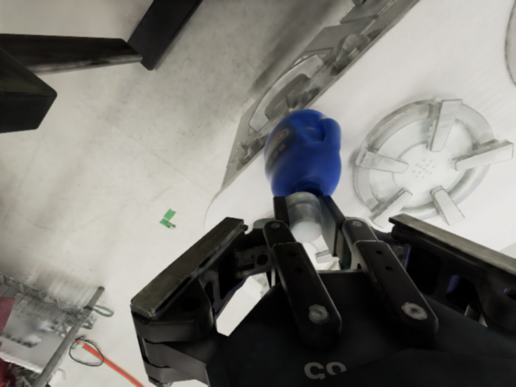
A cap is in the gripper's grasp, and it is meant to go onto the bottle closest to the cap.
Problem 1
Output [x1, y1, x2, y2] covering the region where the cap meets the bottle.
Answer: [260, 160, 360, 260]
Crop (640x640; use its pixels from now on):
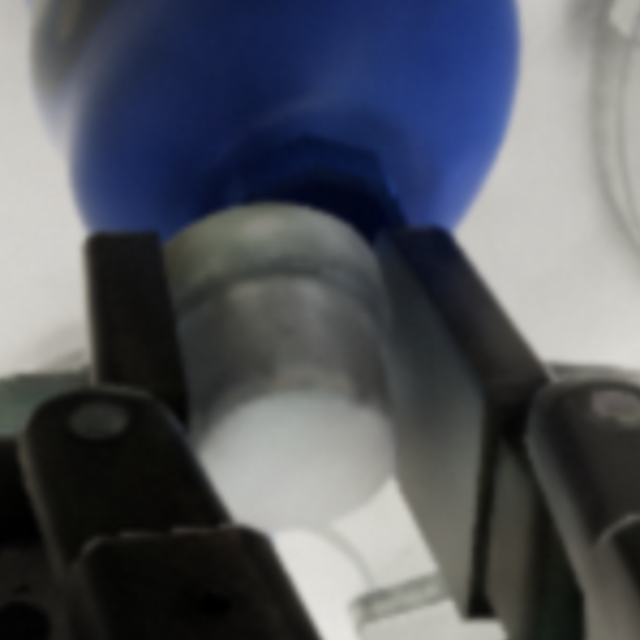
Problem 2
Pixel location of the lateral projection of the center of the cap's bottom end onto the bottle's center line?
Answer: [321, 264]
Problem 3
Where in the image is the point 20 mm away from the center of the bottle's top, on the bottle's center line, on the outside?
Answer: [349, 366]
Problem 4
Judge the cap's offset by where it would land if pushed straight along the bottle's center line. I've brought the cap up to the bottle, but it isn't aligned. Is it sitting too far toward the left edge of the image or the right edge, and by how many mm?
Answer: The left edge, 6.9 mm
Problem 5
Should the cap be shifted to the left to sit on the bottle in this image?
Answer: No
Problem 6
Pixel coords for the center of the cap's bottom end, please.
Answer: [257, 296]
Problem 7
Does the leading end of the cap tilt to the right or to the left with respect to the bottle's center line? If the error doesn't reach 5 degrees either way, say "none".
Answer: none
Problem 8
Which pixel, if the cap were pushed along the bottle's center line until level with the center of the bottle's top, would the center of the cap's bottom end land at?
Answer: [255, 284]
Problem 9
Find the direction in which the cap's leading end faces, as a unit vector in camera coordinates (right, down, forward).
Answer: [-0.02, -0.60, 0.80]
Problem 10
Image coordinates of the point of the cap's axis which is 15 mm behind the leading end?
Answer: [281, 399]
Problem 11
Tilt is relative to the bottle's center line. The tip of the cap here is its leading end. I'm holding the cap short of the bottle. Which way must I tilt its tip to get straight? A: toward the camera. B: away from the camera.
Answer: B
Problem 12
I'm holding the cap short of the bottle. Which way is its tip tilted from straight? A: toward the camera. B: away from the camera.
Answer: A
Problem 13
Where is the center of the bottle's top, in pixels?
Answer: [317, 251]
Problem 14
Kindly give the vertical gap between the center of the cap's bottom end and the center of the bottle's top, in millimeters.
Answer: 2.4
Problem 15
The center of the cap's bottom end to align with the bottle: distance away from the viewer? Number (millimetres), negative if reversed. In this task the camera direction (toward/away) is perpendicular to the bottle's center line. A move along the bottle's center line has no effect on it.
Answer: -2.1
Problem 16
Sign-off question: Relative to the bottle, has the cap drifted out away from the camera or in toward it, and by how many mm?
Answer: Out away from the camera, 2.1 mm
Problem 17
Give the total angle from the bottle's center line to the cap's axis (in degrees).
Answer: 7
